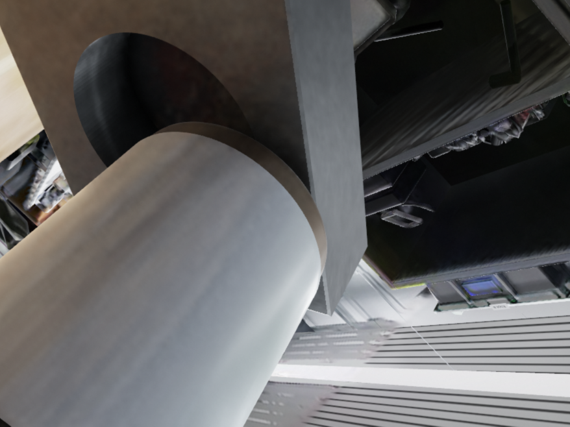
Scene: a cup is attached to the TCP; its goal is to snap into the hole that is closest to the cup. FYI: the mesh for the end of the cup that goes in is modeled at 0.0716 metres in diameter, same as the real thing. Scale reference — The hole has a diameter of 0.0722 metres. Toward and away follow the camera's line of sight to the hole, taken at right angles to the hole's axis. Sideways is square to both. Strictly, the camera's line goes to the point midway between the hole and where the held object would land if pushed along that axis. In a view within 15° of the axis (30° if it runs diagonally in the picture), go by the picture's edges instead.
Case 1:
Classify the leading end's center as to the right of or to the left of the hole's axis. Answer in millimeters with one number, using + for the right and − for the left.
+32.2
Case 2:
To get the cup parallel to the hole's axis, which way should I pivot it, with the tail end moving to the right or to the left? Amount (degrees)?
1° right
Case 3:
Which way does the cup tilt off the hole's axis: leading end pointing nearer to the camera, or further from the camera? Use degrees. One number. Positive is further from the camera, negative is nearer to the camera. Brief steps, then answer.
Leading end at (230, 213)
50 mm back along its center line: (135, 329)
If it were straight, that would be at (135, 333)
The difference has a component of 2.5 px nearer to the camera
At about 1.68 px/mm, that's 2.5 / 1.68 = 1.5 mm
Its tail end leans asin(1.5 / 50) = 2° that way, so its leading end points further from the camera
=> +2
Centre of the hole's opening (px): (162, 137)
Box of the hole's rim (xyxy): [73, 32, 260, 224]
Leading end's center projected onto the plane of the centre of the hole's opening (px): (240, 200)
